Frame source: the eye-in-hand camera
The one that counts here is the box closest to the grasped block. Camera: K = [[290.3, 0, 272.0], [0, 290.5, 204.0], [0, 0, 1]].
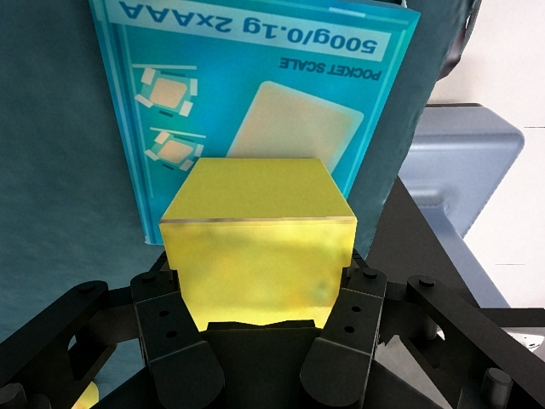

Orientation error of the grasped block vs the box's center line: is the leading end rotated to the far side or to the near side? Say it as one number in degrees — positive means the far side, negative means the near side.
15
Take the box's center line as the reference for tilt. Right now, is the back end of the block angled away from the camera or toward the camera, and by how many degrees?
Toward the camera, 15 degrees
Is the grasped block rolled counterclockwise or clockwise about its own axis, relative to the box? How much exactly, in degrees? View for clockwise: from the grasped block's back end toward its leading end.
6° counterclockwise
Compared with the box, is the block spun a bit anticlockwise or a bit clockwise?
anticlockwise
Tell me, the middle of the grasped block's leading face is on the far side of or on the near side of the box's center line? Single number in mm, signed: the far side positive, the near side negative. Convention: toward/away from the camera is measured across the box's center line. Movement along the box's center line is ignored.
30.4
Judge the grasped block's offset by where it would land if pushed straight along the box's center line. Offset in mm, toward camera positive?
-30.4 mm
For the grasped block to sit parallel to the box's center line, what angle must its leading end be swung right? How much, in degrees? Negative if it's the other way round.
-1
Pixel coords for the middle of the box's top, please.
(247, 159)
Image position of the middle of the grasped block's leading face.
(260, 210)
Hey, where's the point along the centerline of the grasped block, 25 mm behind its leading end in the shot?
(260, 231)
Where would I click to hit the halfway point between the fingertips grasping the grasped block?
(260, 254)
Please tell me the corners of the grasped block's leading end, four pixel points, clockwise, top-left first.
(198, 157), (320, 157), (312, 254), (208, 256)
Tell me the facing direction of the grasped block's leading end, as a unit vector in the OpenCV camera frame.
[-0.04, -0.46, 0.89]
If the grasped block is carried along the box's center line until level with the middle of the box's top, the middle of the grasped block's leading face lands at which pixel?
(260, 199)
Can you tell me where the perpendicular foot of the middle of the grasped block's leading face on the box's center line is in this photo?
(246, 170)
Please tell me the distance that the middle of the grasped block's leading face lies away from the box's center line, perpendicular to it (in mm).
31.4
